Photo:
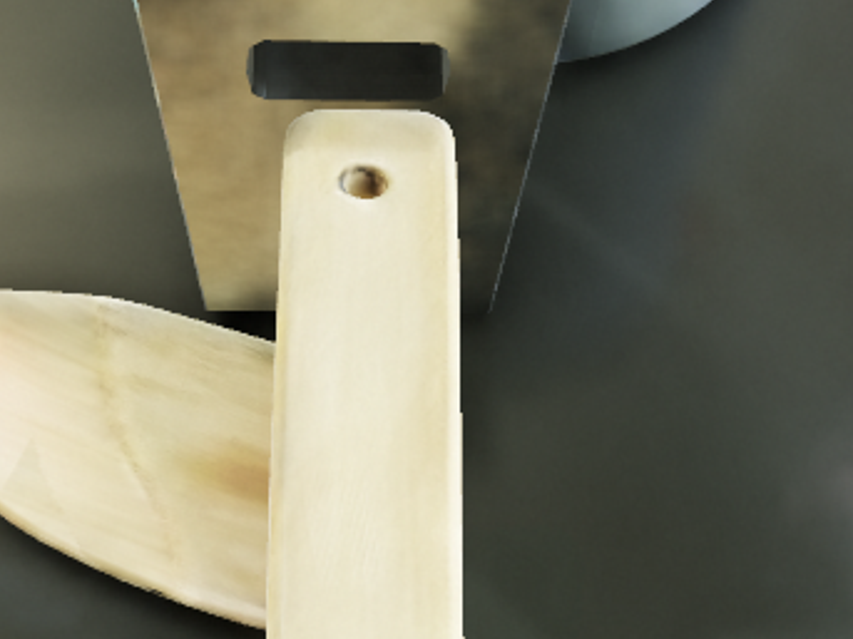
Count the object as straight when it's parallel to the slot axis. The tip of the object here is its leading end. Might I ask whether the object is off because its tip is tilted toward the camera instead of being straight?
No
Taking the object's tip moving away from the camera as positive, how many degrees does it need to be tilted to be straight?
-11°
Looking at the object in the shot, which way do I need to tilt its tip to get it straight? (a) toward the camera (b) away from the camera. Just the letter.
a
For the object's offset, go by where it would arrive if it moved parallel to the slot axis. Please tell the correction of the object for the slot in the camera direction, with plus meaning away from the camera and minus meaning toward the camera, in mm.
-5 mm
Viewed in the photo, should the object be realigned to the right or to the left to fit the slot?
Left
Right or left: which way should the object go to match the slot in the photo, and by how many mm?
Left, 3 mm
